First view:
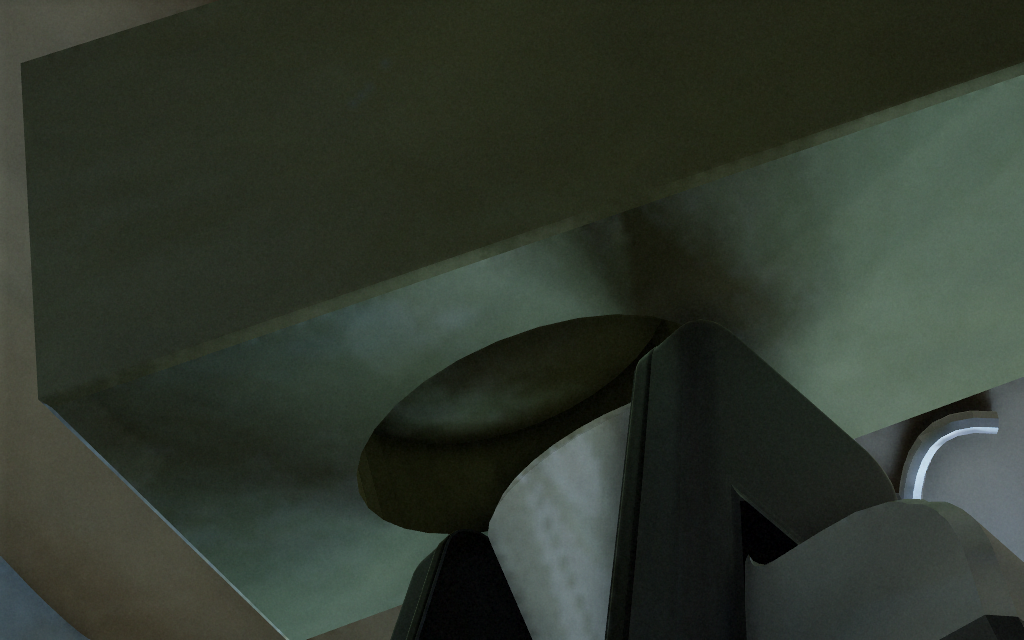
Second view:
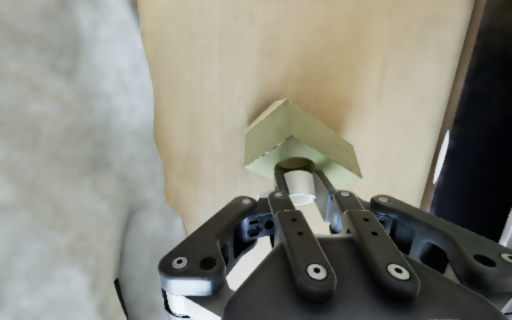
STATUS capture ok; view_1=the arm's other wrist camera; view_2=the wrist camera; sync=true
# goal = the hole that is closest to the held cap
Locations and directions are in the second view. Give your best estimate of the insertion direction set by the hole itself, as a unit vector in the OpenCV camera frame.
[0.01, -0.83, 0.56]
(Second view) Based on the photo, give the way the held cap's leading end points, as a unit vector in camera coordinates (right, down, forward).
[-0.02, -0.88, 0.48]
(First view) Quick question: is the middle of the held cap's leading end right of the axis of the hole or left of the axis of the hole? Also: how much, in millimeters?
Right, 5 mm
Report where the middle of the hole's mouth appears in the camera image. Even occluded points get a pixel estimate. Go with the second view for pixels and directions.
(294, 168)
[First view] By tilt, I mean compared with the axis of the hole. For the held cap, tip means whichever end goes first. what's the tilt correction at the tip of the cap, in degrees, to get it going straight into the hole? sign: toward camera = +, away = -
-4°
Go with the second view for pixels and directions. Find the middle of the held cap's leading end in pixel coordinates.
(295, 177)
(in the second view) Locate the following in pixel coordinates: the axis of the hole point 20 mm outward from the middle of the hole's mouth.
(297, 192)
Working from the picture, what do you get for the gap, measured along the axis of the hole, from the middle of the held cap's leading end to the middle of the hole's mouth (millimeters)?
3 mm
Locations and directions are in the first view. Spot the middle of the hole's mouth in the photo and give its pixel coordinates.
(541, 436)
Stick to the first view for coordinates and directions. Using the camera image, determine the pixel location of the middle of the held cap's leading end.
(621, 469)
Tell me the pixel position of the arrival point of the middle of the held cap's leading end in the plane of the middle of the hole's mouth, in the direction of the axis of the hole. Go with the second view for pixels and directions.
(295, 173)
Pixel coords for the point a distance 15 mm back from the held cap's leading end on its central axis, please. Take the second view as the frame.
(297, 195)
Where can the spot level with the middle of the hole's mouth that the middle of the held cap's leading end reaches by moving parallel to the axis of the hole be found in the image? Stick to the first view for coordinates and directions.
(607, 438)
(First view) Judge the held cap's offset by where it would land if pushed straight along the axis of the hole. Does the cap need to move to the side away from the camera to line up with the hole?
No
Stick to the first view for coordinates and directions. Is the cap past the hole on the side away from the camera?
Yes
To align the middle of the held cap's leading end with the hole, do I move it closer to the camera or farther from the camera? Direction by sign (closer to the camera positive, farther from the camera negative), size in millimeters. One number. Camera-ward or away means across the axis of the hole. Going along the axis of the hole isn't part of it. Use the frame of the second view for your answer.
7
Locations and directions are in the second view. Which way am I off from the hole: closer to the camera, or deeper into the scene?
Deeper into the scene.
